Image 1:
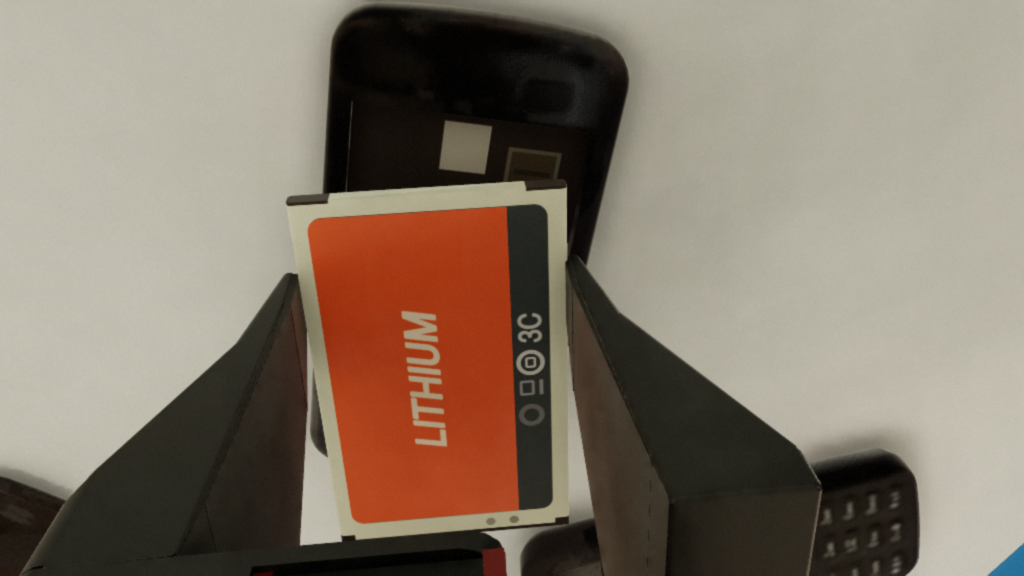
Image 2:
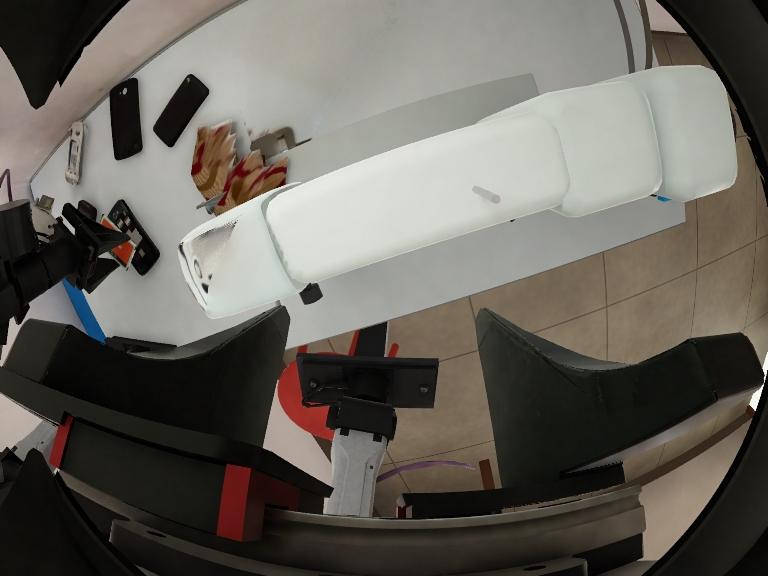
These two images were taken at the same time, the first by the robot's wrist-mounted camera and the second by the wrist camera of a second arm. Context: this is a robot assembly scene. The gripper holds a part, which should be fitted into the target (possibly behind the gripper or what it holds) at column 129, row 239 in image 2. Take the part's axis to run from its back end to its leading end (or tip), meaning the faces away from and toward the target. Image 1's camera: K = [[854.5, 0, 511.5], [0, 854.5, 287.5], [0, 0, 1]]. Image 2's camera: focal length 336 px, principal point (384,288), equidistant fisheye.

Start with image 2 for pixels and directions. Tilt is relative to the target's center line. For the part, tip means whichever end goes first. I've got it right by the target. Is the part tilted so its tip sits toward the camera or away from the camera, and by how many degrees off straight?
Tip away from the camera, 2°
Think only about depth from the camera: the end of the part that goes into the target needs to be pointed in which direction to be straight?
Toward the camera
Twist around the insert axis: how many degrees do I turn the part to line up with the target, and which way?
11°, clockwise
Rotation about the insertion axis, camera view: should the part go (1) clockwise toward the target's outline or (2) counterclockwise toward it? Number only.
1
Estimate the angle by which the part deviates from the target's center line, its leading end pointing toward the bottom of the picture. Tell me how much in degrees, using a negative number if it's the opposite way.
-4
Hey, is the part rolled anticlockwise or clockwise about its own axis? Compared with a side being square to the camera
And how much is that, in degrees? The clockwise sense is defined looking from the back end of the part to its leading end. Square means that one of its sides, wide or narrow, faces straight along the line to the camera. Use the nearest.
anticlockwise, 32 deg
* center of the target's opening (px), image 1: (453,280)
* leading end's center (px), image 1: (443,372)
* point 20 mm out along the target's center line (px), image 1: (454,324)
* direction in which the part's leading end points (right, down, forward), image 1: [-0.09, -0.45, 0.89]
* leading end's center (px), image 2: (115,242)
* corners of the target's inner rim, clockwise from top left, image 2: (123,209), (150,248), (136,268), (110,230)
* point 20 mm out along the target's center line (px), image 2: (121,242)
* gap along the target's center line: 3.4 cm
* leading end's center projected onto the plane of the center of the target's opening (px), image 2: (128,236)
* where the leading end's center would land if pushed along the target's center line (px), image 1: (442,292)
